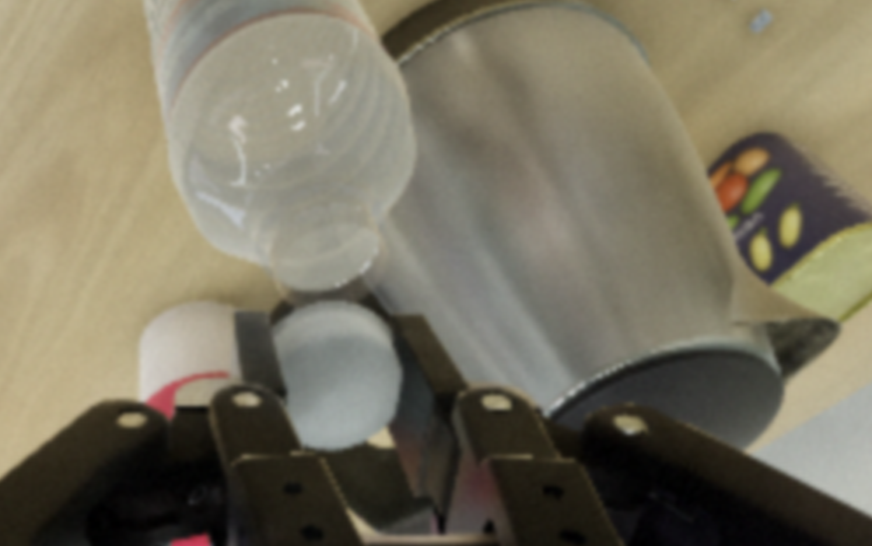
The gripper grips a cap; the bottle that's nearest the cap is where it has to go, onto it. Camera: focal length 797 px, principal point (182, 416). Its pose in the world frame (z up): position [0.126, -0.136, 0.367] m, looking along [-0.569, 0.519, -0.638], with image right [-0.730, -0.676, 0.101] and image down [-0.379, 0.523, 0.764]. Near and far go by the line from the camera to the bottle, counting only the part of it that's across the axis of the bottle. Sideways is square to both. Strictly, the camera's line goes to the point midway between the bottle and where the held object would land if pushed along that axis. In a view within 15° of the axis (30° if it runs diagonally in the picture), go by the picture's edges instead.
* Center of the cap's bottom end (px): (326, 365)
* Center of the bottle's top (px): (324, 249)
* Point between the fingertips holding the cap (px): (323, 352)
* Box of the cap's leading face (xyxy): [256, 300, 397, 424]
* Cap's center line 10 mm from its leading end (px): (334, 389)
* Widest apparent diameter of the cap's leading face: 143 px
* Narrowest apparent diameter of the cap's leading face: 121 px
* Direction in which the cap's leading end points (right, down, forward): [0.01, -0.54, 0.84]
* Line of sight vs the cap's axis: 30°
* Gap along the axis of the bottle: 32.4 mm
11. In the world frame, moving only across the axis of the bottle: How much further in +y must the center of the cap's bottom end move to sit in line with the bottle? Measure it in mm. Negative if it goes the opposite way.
-7.2
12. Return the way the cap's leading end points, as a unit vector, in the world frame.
[-0.28, 0.15, -0.95]
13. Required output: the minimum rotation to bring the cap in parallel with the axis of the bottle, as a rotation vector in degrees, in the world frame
[-9, -17, 0]
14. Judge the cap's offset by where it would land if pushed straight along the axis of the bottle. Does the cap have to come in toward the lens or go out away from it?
in
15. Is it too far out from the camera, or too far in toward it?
Too far out from the camera, 1.9 mm.
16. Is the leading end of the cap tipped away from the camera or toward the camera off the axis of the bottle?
Away
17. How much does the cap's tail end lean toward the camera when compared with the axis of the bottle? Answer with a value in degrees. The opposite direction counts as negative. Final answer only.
+19
